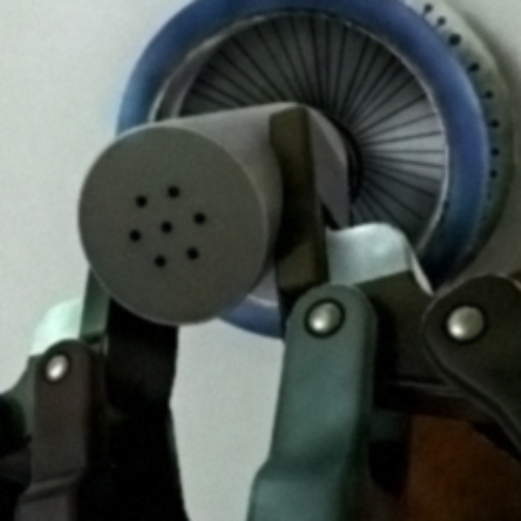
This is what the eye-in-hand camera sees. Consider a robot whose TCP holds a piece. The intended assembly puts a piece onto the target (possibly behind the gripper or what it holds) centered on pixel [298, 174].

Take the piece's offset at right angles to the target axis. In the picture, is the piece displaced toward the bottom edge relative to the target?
No
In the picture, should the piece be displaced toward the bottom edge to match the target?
Yes
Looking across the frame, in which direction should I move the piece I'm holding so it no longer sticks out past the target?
To the right.
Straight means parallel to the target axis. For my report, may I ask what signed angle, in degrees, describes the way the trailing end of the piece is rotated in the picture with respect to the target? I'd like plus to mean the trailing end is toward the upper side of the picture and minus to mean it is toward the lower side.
+6°
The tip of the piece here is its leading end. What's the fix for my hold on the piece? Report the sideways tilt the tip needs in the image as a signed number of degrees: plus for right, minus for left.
-2°
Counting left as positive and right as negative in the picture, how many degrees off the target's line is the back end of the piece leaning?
2°
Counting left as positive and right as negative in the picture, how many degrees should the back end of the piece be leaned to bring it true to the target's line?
-2°
